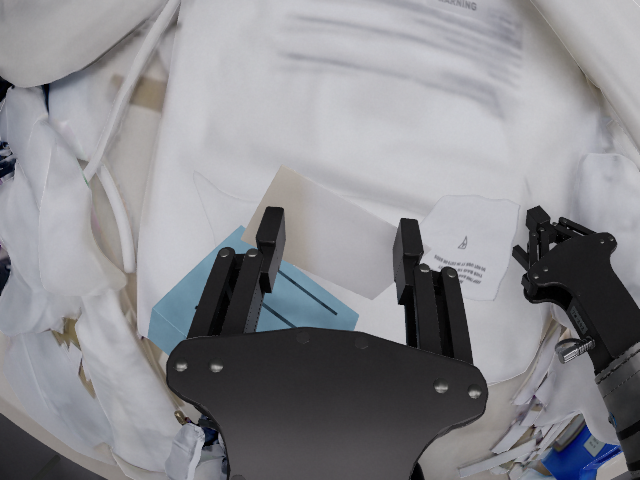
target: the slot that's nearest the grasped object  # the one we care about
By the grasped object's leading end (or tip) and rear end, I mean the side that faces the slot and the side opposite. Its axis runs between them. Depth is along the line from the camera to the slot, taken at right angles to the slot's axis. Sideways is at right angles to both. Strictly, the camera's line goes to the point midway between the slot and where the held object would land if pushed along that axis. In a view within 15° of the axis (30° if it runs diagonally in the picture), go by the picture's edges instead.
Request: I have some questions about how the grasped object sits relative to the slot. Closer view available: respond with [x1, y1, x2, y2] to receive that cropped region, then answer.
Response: [130, 170, 380, 420]
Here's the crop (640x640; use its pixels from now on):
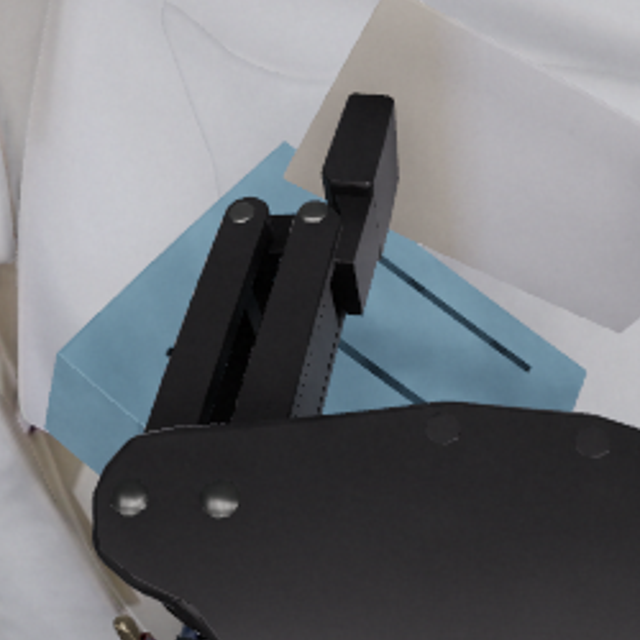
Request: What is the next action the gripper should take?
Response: Roll the grasped object 17 deg clockwise, as seen from its rear end. Shift the grasped object 6.7 mm further from the camera. Then guide it straight in.
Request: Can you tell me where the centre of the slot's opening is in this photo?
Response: (367, 364)
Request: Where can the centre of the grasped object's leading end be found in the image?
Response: (462, 261)
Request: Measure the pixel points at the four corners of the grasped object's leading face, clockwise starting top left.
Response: (285, 176), (618, 329), (618, 334), (283, 180)
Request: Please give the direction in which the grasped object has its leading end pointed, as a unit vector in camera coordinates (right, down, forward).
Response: [-0.50, 0.61, 0.61]
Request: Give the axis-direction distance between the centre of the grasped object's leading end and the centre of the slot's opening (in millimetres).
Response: 52.1
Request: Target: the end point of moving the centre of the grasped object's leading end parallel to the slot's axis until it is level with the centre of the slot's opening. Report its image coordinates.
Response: (354, 382)
